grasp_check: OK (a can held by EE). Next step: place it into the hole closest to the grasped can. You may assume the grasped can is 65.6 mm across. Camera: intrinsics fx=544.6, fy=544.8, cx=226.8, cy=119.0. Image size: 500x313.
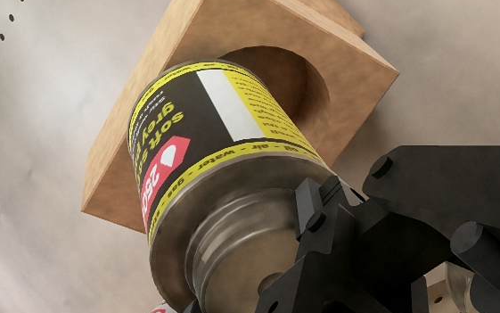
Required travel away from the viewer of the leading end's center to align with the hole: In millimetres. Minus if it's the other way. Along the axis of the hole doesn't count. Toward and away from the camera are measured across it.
8

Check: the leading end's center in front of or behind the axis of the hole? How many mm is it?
in front, 8 mm

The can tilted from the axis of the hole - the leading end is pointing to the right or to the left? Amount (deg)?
left, 5 degrees

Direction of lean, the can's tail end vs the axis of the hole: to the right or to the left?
right

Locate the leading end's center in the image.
[203, 130]

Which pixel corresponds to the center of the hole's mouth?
[255, 119]

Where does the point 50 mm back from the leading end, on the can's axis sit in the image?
[233, 194]

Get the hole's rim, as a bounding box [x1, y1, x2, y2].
[178, 46, 330, 184]

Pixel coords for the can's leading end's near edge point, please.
[177, 63]

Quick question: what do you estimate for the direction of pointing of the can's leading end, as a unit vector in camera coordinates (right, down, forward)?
[-0.25, -0.44, 0.87]

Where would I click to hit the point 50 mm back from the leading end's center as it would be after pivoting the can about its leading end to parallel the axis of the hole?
[221, 197]

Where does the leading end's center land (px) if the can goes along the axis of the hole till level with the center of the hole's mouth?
[201, 123]

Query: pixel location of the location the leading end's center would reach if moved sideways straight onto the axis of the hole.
[258, 125]
